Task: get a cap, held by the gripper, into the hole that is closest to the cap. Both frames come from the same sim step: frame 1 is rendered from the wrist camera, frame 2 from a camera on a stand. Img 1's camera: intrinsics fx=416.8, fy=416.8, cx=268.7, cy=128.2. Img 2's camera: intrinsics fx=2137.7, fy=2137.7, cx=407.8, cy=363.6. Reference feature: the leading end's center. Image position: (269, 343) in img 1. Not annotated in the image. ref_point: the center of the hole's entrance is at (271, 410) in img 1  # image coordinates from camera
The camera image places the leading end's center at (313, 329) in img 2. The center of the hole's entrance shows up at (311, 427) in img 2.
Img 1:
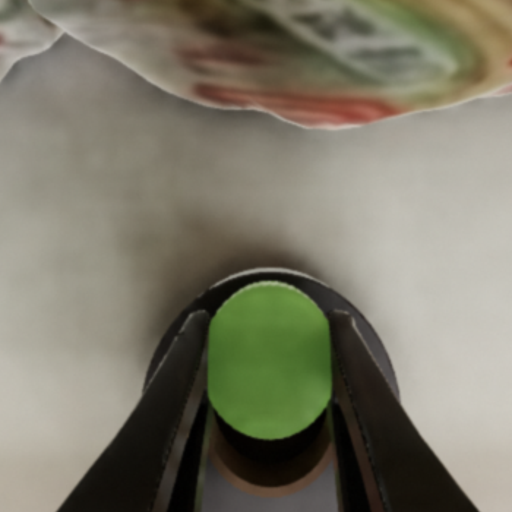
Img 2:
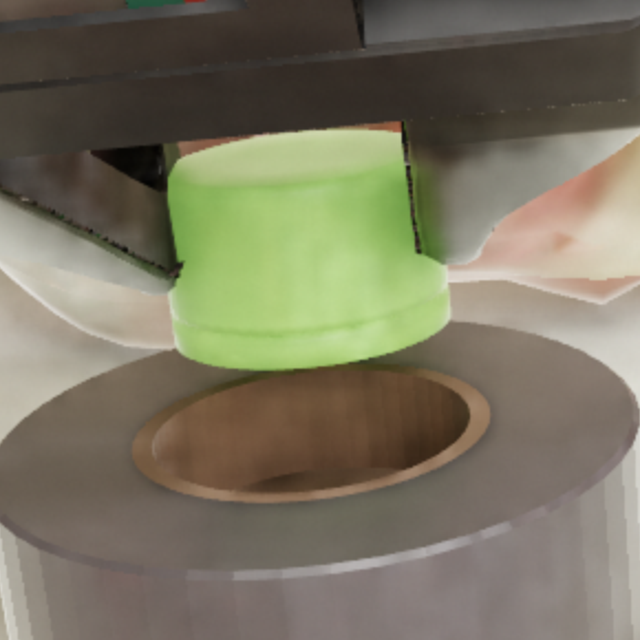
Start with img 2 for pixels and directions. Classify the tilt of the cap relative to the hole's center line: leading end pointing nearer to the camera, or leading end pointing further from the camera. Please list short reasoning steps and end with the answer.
If it were straight, the cap would be seen about 71° from end-on
It's seen about 73° from end-on
Its rear end leans 73 - 71 = 2° further from the camera, so its leading end points nearer to the camera
Answer: Nearer
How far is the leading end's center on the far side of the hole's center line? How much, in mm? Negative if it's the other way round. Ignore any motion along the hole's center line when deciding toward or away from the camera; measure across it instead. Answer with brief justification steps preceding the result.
Img 2: leading end at (313, 329), hole at (311, 427)
Img 1: leading end at (269, 343), hole at (271, 410)
Let g be the gap along the axis, d the offset away from img 2's camera, and s the offset to the right in img 2
s ≈ 1.4 mm
In img 2 it looks 10.3 mm out along the axis: 0.93 g + 0.37 d = 10.3
In img 1 it looks -13.8 mm out along the axis: 0.31 g - 0.95 d - 0.08 s = -13.8
Solving: g = 4.7 mm, d = 16.0 mm
Answer: +16.0
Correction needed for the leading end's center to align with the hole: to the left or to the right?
Left
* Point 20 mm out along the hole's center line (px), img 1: (272, 447)
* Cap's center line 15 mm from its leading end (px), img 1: (269, 356)
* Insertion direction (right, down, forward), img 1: [-0.01, 0.27, 0.96]
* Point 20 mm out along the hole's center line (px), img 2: (288, 237)
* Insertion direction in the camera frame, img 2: [0.09, 0.93, 0.35]
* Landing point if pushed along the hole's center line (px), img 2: (318, 371)
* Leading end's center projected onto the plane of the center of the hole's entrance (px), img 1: (269, 339)
